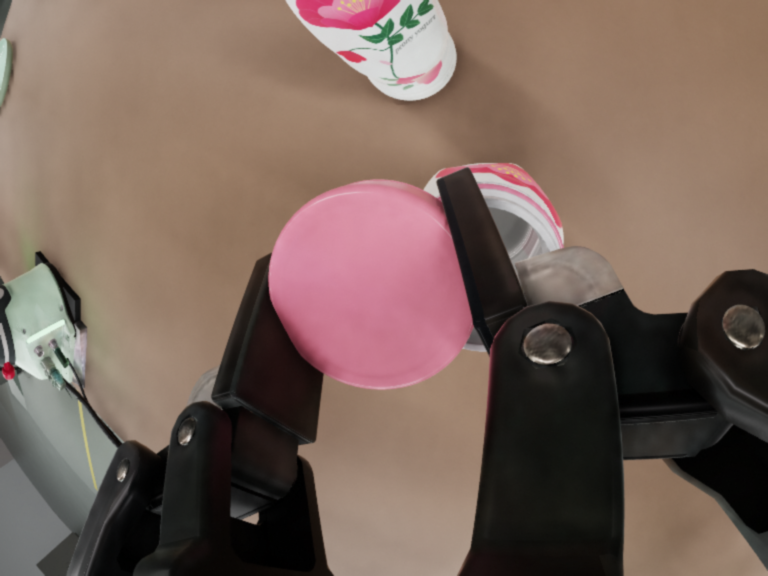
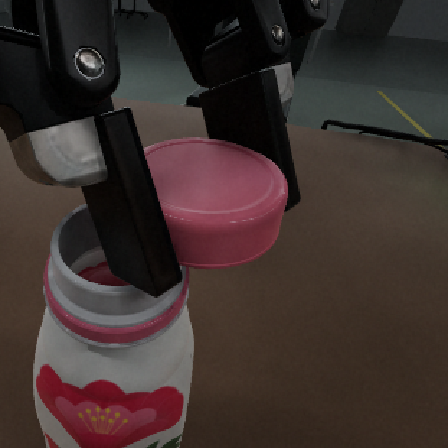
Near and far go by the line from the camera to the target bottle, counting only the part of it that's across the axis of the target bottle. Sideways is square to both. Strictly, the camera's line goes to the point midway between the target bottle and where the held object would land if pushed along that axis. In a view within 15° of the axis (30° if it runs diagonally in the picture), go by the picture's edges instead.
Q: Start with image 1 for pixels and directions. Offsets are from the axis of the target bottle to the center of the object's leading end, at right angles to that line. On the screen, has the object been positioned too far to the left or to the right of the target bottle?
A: It has been positioned too far to the left.
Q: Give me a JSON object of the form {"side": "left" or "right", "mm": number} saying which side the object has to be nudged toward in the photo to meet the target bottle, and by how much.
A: {"side": "right", "mm": 19}
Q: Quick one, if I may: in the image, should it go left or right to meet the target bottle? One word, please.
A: right
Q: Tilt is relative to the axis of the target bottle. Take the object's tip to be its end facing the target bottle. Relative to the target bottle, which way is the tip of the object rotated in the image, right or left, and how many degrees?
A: Left, 5 degrees
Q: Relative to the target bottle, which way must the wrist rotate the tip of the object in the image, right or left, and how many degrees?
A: Right, 5 degrees
